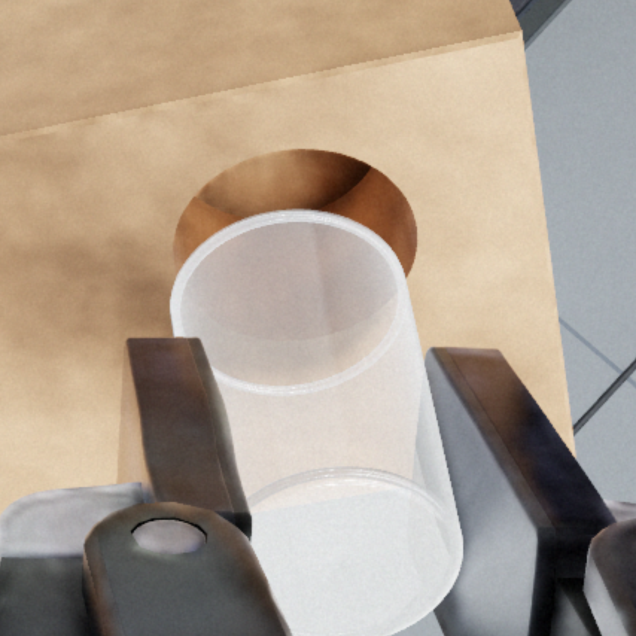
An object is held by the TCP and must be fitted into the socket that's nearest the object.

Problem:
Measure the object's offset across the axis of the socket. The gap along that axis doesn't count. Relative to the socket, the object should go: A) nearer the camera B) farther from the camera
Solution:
A
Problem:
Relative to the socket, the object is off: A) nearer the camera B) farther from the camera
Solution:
B
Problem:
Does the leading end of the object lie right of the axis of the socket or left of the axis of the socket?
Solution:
left
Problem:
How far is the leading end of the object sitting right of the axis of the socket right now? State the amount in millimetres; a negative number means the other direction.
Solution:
-2
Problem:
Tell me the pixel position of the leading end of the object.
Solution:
(288, 303)
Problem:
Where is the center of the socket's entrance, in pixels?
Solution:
(294, 248)
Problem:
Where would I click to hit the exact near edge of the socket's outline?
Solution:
(278, 151)
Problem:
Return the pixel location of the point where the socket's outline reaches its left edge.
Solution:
(174, 267)
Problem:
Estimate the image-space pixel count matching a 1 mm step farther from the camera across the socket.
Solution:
7.7
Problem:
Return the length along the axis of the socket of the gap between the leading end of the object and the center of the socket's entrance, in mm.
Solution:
2 mm
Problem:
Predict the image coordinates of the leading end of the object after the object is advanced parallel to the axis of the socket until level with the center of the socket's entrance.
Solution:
(286, 289)
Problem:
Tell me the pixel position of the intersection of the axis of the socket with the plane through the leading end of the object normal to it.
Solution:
(297, 262)
